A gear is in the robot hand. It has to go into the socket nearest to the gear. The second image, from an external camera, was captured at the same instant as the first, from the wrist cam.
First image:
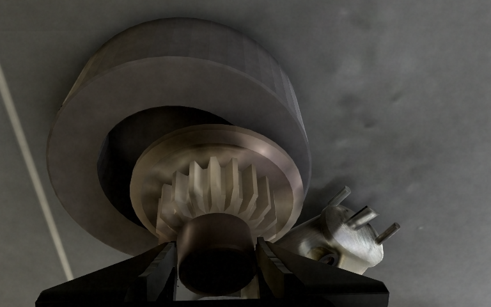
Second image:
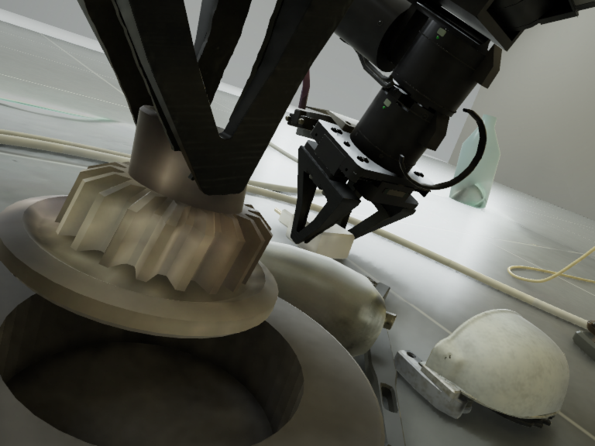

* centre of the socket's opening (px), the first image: [181, 178]
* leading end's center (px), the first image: [218, 191]
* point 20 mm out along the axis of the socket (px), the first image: [178, 206]
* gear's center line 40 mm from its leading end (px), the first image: [217, 261]
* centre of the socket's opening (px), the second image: [167, 344]
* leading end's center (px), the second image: [147, 266]
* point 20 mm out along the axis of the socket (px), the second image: [186, 282]
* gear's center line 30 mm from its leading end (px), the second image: [180, 173]
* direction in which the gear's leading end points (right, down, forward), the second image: [-0.37, 0.90, 0.21]
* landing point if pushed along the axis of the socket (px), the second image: [135, 310]
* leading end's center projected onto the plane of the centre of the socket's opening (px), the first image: [218, 172]
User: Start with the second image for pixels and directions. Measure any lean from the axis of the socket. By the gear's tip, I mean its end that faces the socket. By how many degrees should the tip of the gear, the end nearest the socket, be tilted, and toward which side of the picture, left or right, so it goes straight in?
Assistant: 3.2° to the right
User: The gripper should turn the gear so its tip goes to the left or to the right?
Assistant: So the tip goes to the right.
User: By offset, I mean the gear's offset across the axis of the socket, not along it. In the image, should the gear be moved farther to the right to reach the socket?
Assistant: Yes
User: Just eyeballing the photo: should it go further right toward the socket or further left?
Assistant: It should go further right.
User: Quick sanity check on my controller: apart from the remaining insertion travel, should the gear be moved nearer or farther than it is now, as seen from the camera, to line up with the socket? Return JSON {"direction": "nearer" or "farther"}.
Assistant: {"direction": "nearer"}
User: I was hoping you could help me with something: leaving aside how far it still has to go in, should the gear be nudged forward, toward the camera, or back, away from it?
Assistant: forward
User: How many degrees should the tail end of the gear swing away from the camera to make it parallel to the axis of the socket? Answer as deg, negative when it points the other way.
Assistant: -1.5
